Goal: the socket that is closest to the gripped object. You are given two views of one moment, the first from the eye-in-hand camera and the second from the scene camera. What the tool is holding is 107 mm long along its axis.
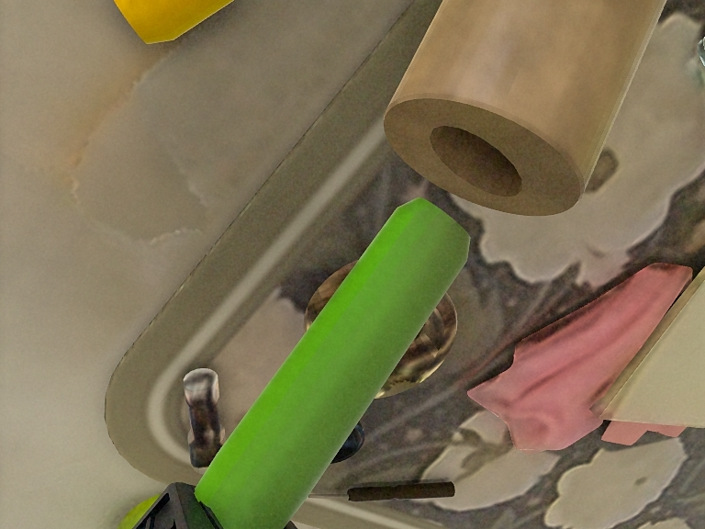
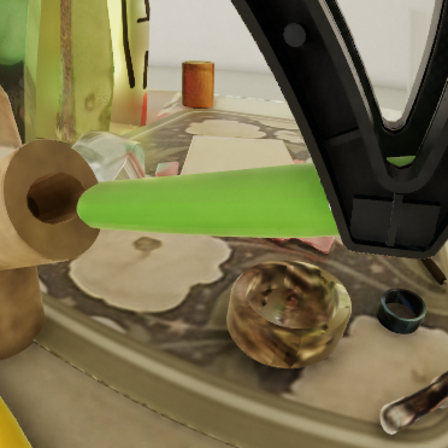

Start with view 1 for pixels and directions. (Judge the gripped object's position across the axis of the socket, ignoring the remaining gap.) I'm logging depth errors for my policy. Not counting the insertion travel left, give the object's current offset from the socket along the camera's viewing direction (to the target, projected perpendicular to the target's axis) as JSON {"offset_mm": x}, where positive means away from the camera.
{"offset_mm": 5.6}
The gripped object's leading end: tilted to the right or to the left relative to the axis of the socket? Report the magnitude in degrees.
right, 10°
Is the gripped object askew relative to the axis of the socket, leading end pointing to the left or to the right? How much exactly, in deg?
right, 10°
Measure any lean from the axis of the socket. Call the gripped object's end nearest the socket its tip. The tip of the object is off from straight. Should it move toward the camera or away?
away
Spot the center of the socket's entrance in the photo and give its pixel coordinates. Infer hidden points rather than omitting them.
(476, 163)
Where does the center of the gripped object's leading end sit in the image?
(444, 218)
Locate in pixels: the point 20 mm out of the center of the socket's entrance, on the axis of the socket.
(418, 285)
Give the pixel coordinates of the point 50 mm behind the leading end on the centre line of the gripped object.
(257, 484)
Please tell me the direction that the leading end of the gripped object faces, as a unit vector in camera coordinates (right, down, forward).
[0.57, -0.82, 0.00]
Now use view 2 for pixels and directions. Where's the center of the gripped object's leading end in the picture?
(94, 204)
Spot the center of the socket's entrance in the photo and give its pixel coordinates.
(57, 197)
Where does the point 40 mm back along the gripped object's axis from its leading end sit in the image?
(261, 201)
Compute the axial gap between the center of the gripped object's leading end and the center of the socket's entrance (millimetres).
7.7 mm
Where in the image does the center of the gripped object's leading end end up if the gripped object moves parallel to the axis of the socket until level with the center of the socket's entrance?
(74, 211)
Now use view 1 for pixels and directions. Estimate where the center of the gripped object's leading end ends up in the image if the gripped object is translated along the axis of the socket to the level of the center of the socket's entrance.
(464, 175)
